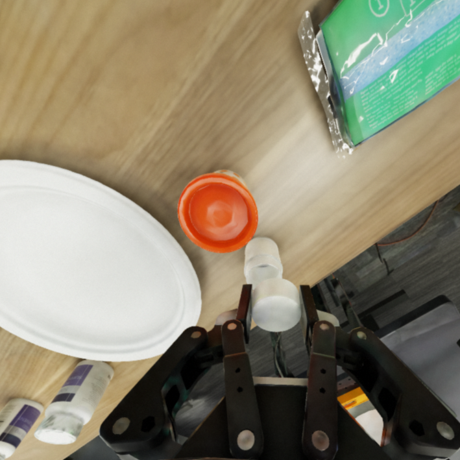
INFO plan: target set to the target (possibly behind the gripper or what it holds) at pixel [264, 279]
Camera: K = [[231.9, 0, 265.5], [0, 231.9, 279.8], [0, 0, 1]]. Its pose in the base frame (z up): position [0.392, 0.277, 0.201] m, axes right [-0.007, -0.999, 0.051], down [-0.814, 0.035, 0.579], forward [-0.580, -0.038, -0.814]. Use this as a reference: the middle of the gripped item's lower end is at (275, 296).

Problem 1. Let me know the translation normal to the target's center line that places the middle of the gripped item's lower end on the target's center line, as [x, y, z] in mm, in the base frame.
[-3.3, 7.1, 0.0]

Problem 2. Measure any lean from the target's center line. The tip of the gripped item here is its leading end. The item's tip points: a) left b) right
b

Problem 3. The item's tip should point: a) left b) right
a

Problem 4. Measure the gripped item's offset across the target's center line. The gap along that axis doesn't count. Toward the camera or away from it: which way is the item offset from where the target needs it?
Toward

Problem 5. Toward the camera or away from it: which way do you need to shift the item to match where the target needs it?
Away
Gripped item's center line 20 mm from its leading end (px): (276, 316)
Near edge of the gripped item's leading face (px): (274, 277)
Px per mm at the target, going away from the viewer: 1.0
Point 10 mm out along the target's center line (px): (264, 286)
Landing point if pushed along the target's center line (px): (272, 275)
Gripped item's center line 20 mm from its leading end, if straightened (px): (278, 315)
